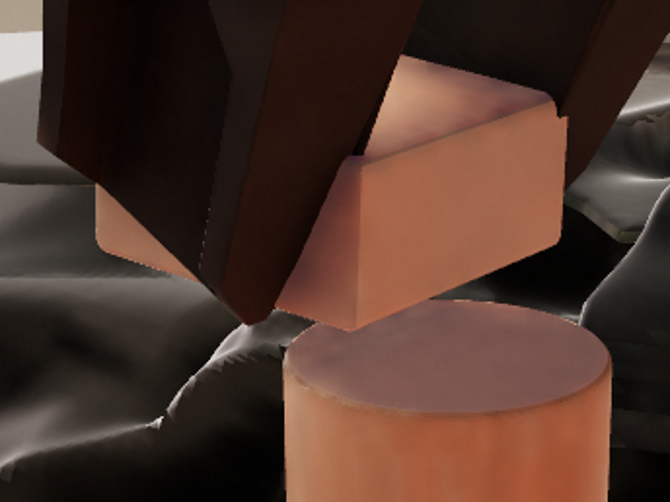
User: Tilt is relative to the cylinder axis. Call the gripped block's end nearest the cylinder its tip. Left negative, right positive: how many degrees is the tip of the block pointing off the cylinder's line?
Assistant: -2°
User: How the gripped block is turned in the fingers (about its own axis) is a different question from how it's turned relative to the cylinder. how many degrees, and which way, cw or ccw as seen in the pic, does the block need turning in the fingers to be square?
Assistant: 2° cw
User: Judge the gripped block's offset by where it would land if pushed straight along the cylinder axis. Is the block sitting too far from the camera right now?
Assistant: Yes
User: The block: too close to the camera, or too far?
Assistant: Too far
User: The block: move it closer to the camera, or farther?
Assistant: Closer
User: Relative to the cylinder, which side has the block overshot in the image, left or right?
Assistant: Left
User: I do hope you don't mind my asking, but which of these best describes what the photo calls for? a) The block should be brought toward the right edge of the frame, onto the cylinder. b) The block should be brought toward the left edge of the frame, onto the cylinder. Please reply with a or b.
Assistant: a
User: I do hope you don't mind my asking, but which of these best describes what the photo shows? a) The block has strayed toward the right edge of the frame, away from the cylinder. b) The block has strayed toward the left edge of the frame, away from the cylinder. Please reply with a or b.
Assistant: b
